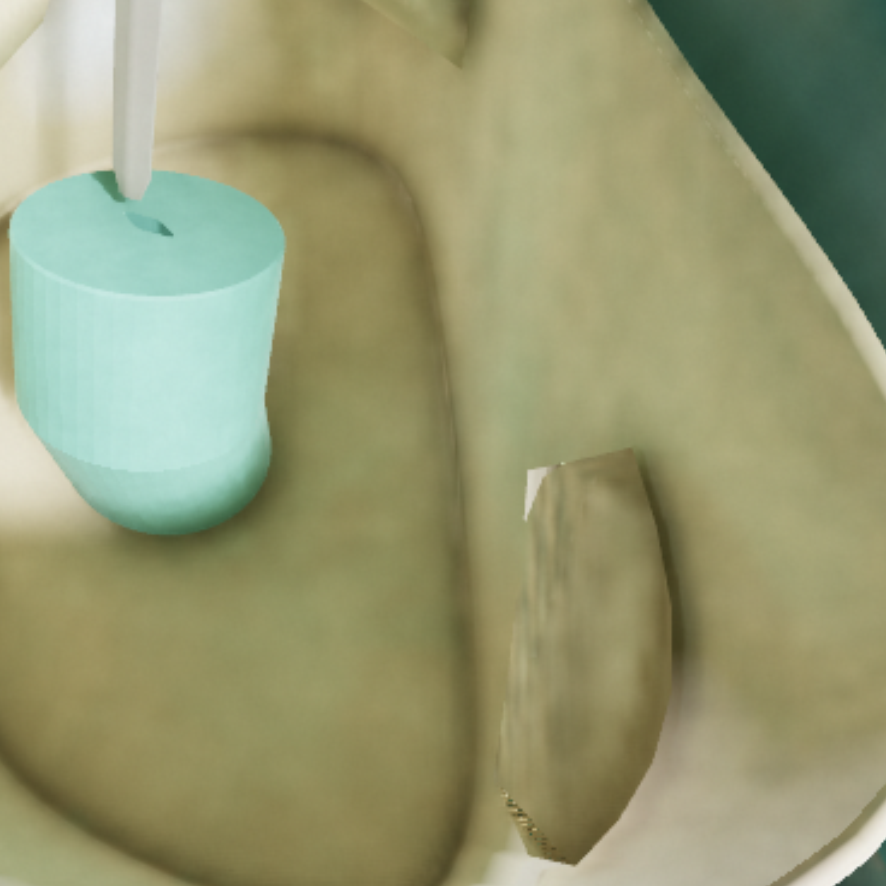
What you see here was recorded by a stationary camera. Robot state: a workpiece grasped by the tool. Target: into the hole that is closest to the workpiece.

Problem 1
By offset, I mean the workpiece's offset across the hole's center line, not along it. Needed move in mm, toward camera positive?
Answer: 1.5 mm

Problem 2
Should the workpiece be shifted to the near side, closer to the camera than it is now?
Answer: Yes

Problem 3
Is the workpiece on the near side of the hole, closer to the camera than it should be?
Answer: No

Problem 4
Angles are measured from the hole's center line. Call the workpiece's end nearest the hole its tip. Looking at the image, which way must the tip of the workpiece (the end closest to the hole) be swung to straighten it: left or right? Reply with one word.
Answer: left

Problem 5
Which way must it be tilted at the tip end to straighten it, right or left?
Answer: left

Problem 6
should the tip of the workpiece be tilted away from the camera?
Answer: no

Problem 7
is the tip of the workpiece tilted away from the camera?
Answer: yes

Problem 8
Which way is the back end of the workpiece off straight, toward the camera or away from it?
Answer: Toward the camera, by 8.1°.

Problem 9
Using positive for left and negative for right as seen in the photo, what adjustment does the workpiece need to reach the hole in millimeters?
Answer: -3.2 mm
